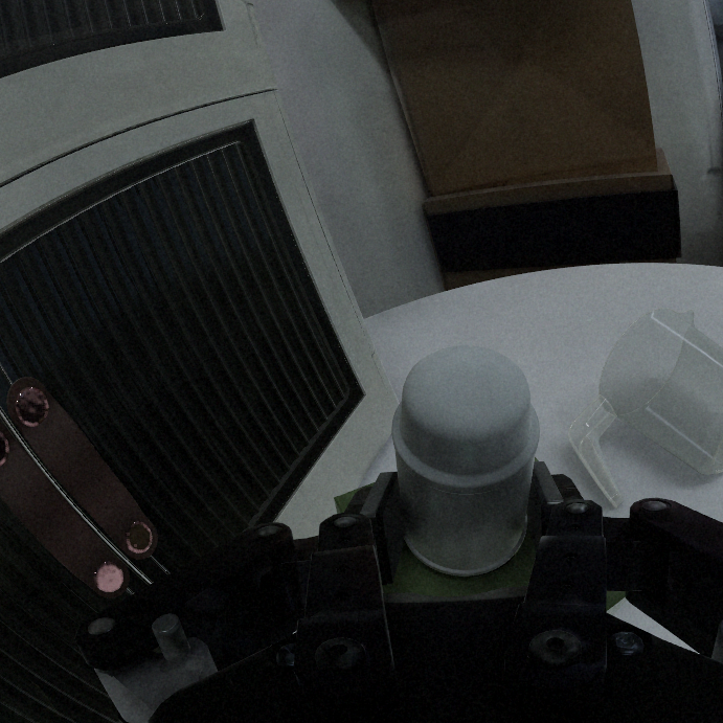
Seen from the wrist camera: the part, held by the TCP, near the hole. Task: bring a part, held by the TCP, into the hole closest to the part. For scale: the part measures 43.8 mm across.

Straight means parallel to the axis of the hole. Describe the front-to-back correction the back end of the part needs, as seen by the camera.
Leaning away from the camera
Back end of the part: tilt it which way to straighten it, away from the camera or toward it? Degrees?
Away from the camera, 6°
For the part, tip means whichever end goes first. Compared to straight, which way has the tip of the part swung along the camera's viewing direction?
Away from the camera
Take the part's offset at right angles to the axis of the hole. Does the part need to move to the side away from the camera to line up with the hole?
Yes
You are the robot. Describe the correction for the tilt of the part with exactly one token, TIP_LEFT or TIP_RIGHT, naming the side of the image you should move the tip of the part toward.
TIP_LEFT
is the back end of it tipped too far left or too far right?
left
